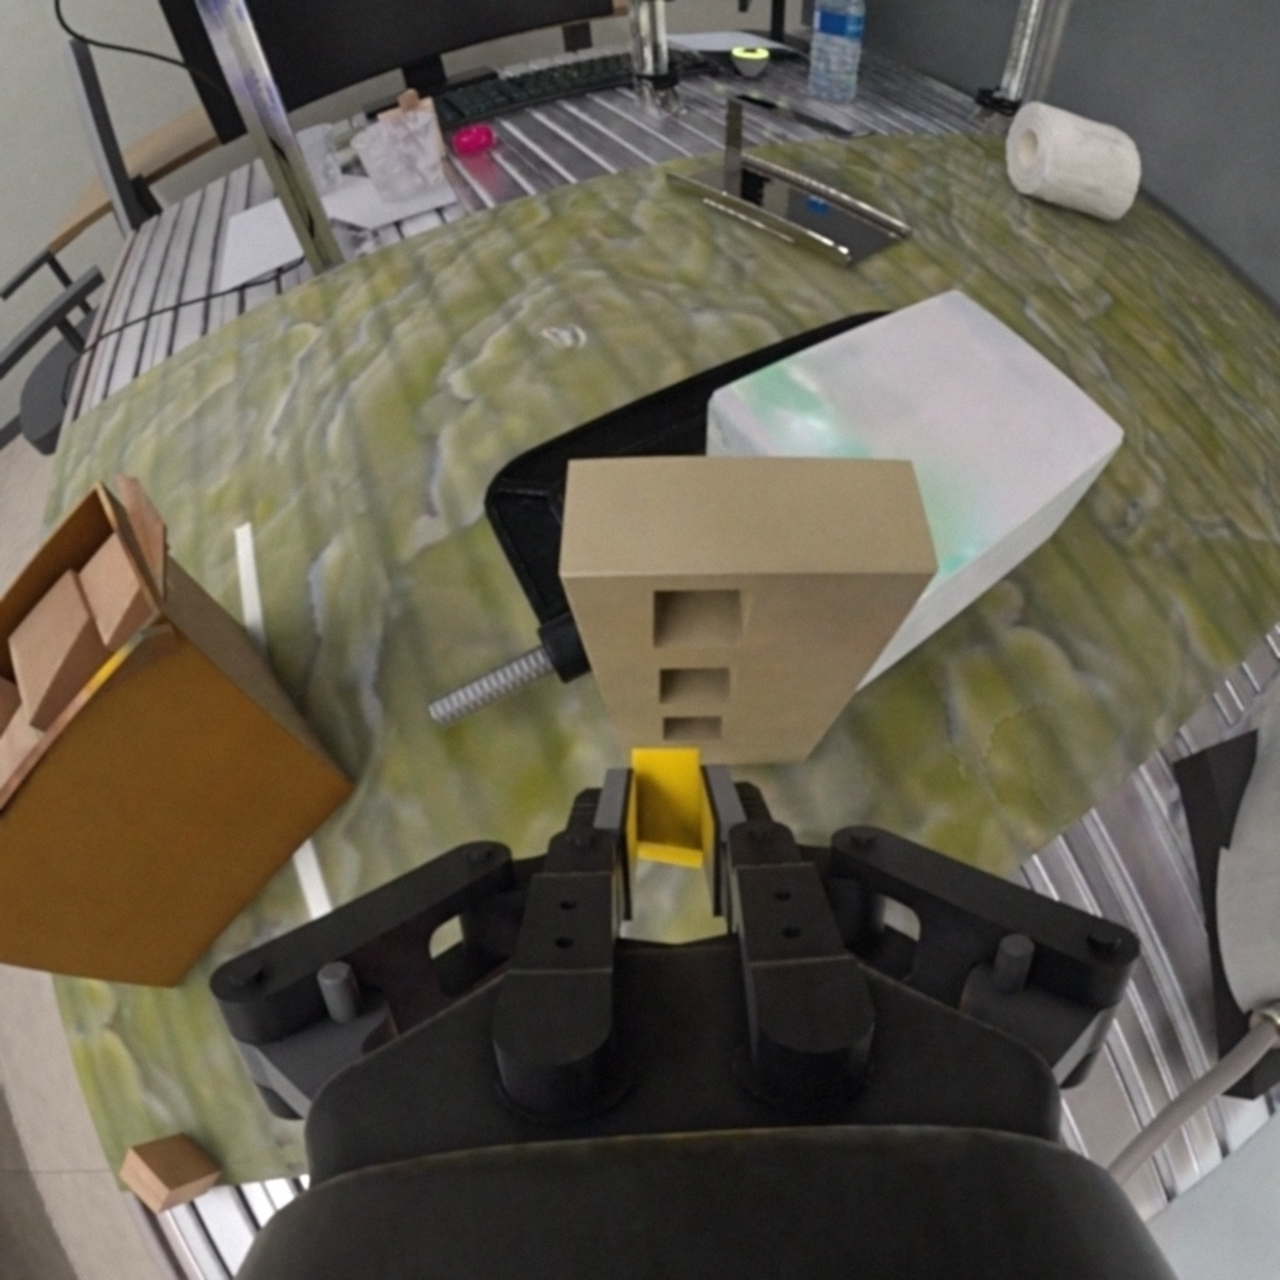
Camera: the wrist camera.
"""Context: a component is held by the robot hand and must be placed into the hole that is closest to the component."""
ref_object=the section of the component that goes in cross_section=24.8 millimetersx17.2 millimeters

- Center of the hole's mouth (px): [695, 687]
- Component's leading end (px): [666, 763]
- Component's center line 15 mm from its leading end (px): [666, 817]
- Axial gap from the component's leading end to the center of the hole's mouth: 20.2 mm
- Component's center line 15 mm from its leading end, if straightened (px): [666, 818]
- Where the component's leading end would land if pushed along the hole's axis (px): [666, 692]

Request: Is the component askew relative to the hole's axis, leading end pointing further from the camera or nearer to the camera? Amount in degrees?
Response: 5° further

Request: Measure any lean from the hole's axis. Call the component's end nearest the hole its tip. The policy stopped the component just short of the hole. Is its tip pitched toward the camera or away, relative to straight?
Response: Its tip is pitched away from the camera.

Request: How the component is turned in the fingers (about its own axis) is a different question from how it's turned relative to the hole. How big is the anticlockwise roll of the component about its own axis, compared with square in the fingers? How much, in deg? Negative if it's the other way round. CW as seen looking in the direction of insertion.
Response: 1

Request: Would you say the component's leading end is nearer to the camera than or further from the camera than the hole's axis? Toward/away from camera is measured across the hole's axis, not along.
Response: Further

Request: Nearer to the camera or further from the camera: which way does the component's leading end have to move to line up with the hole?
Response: Nearer

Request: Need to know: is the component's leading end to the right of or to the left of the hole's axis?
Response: Left

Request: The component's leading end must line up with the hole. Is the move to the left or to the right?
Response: Right
